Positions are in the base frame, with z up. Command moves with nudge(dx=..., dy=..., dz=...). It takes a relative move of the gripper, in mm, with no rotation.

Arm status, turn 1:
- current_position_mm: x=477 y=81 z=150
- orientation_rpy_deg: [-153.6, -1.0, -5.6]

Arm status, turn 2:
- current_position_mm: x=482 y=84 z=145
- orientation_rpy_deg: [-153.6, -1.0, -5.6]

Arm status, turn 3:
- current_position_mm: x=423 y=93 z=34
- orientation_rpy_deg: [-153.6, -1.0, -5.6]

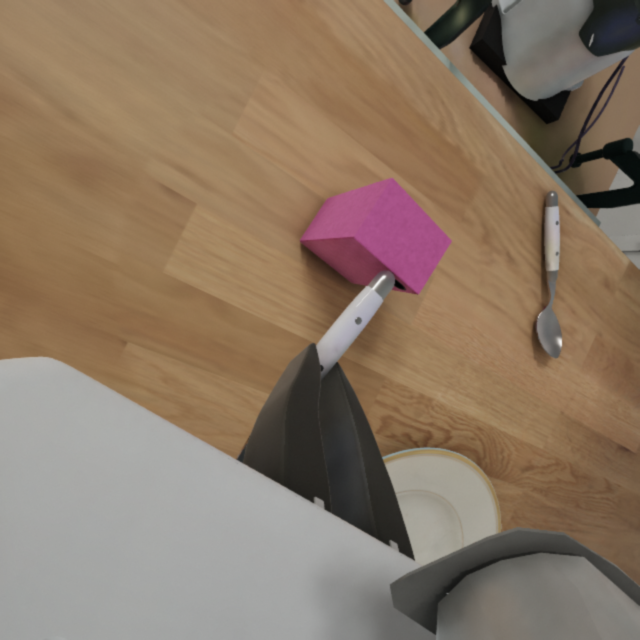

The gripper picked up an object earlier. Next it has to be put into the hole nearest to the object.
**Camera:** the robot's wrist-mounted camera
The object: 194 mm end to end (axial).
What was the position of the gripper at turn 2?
x=482 y=84 z=145
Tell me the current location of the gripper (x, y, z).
x=423 y=93 z=34
